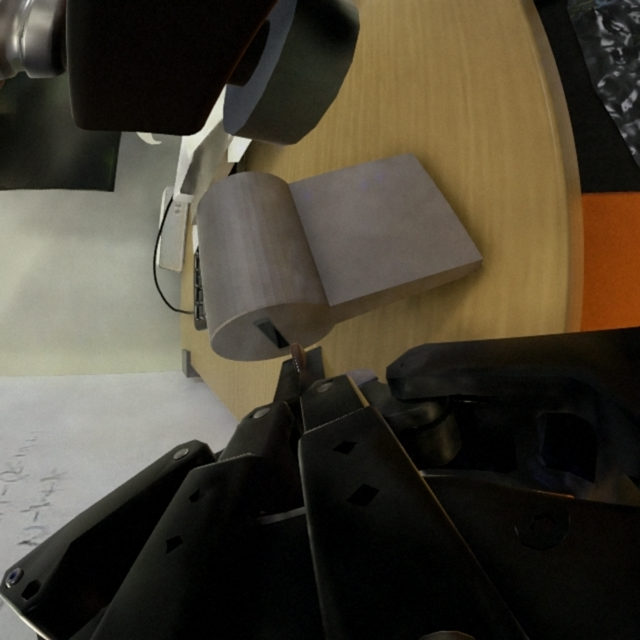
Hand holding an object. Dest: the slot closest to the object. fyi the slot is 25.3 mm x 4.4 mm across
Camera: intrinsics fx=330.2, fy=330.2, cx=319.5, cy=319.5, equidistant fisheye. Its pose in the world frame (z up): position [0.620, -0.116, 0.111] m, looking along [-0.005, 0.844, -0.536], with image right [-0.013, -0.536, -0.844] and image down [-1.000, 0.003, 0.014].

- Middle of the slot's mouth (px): (274, 336)
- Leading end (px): (300, 351)
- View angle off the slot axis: 67 degrees
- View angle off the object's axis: 70 degrees
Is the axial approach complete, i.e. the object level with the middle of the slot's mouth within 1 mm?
No
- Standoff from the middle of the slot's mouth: 9.1 mm
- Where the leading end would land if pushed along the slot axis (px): (294, 327)
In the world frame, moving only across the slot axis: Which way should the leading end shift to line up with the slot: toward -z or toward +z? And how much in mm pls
4.6 mm +z
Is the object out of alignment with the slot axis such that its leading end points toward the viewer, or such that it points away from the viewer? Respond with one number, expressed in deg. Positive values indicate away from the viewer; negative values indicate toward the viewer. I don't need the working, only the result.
1
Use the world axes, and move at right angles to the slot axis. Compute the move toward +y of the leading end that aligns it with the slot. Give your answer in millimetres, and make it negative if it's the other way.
5.6
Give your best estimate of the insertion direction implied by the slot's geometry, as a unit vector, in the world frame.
[0.87, 0.49, 0.00]
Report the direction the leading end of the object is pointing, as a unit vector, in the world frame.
[0.87, 0.50, 0.00]
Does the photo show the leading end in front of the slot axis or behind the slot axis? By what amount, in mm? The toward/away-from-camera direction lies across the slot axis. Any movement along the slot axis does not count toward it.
3.4 mm in front
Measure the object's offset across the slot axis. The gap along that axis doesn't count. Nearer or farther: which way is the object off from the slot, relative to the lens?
Nearer
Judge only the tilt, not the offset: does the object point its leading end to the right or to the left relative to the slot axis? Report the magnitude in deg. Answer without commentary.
0 degrees
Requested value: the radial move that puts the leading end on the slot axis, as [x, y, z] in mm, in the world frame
[-3.1, 5.6, 4.6]
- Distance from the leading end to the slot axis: 7.8 mm
